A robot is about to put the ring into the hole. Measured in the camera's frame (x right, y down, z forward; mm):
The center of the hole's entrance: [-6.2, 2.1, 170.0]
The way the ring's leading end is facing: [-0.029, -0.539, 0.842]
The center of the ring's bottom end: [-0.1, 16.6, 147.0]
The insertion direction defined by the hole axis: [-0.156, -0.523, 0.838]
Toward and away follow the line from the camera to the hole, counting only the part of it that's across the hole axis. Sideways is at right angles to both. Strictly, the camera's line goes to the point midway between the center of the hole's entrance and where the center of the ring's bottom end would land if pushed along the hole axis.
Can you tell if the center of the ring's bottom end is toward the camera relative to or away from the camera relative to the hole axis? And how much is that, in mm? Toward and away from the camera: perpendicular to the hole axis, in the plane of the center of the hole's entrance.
Away, 0.5 mm

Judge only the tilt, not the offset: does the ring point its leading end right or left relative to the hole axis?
Right

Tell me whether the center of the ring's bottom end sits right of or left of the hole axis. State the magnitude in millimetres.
Right, 1.8 mm
